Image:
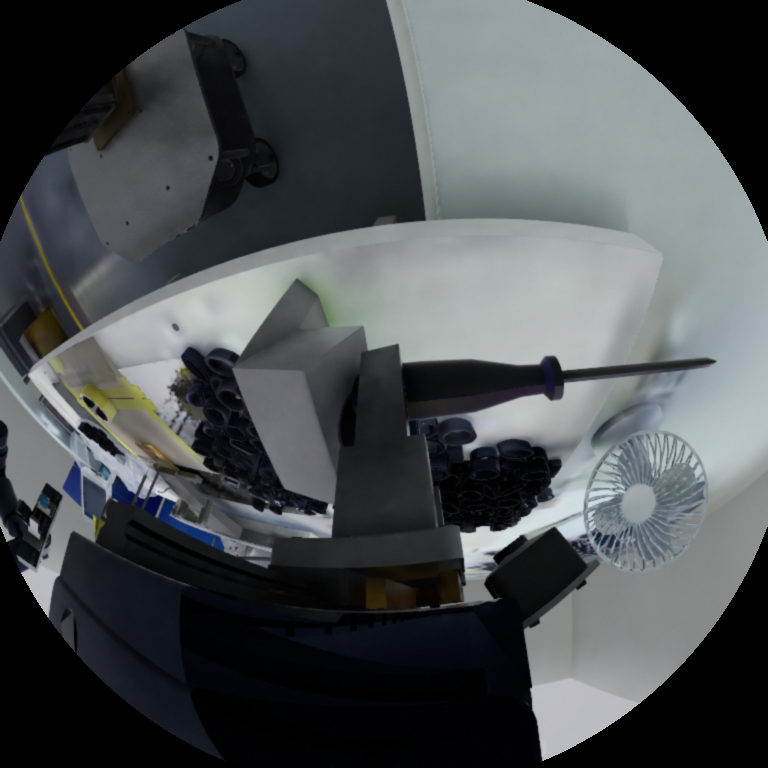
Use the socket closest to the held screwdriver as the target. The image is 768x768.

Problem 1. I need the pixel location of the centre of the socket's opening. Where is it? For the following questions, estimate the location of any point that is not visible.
(356, 421)

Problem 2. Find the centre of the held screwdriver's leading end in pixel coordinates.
(360, 395)

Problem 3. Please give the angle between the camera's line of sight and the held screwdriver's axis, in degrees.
65.6°

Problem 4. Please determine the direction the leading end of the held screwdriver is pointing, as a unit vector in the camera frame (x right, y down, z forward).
[-0.94, 0.09, 0.33]

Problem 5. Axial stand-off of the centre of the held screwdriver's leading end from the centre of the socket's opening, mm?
1.3 mm

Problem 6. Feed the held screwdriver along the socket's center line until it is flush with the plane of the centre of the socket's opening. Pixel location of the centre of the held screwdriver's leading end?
(358, 395)

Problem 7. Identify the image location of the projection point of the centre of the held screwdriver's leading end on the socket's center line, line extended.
(359, 421)

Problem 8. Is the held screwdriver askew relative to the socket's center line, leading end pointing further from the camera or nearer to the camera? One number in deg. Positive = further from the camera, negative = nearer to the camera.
-2.0

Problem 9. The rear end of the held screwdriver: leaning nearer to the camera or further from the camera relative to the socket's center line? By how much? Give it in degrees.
further, 2.0°

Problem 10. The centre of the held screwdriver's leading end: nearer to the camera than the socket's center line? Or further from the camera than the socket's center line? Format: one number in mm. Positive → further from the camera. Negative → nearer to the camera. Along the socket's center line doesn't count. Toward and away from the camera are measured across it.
-1.6

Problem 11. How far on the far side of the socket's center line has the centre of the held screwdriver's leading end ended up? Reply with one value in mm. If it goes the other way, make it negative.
-1.6

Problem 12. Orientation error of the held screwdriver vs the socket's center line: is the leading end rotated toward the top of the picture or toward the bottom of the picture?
down

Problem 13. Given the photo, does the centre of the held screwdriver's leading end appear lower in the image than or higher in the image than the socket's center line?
higher

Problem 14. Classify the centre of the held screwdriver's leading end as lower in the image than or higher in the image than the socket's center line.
higher
